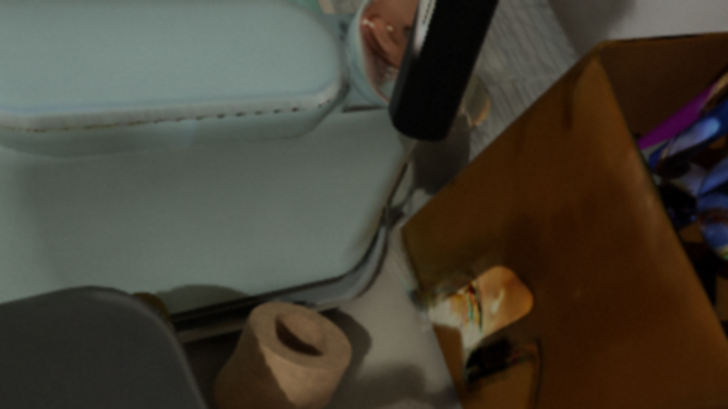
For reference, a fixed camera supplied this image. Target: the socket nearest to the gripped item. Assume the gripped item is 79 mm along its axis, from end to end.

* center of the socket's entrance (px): (301, 334)
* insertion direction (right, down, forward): [-0.37, 0.80, 0.47]
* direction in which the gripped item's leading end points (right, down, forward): [-0.20, 0.72, 0.66]
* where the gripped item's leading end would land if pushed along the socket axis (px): (313, 346)
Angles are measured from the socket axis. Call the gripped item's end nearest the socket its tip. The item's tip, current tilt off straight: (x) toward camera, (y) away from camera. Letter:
y
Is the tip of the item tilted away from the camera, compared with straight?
Yes
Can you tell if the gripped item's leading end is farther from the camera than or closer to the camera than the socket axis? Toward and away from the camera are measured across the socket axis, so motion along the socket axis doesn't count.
closer
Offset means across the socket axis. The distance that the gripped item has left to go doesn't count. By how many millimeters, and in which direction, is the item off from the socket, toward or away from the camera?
4 mm toward the camera
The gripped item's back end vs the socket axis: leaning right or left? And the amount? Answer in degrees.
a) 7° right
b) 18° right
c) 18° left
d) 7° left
d
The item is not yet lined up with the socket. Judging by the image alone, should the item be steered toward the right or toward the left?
Toward the left
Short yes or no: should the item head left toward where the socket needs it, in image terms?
Yes
